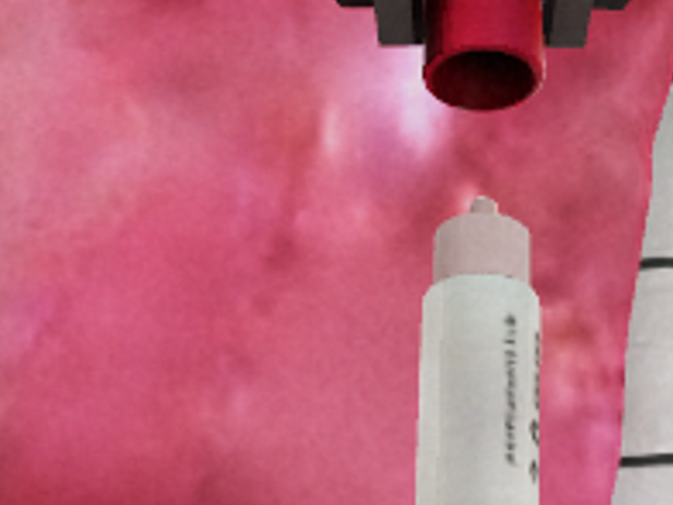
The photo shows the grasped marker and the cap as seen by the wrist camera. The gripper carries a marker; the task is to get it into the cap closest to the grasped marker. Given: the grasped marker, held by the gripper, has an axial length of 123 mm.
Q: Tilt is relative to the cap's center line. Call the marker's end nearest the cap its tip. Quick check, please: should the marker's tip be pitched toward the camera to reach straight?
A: Yes
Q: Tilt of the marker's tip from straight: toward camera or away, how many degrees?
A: Away, 4°
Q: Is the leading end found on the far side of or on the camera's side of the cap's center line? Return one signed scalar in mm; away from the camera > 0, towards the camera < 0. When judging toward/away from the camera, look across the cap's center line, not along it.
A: +1.7
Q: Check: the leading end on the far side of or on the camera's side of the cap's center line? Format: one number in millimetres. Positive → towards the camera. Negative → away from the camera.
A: -1.7
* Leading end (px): [483, 198]
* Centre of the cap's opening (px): [483, 80]
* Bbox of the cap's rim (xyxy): [432, 50, 535, 109]
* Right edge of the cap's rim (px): [535, 80]
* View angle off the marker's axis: 57°
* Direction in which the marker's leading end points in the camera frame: [0.02, -0.94, 0.33]
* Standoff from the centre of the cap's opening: 16.6 mm
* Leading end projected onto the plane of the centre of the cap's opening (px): [483, 88]
